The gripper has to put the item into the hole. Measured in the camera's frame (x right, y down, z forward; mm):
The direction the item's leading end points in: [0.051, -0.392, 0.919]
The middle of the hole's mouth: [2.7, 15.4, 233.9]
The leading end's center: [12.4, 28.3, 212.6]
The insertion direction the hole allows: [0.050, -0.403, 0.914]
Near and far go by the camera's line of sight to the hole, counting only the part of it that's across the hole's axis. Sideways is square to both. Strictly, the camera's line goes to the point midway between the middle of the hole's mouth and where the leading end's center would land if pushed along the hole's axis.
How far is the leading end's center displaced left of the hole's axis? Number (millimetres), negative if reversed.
-11
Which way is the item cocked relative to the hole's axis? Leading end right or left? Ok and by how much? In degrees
0°
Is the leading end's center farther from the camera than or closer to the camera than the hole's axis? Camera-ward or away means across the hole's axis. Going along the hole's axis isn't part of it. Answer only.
Farther
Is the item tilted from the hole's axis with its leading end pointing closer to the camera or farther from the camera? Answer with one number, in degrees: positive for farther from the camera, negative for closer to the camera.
1
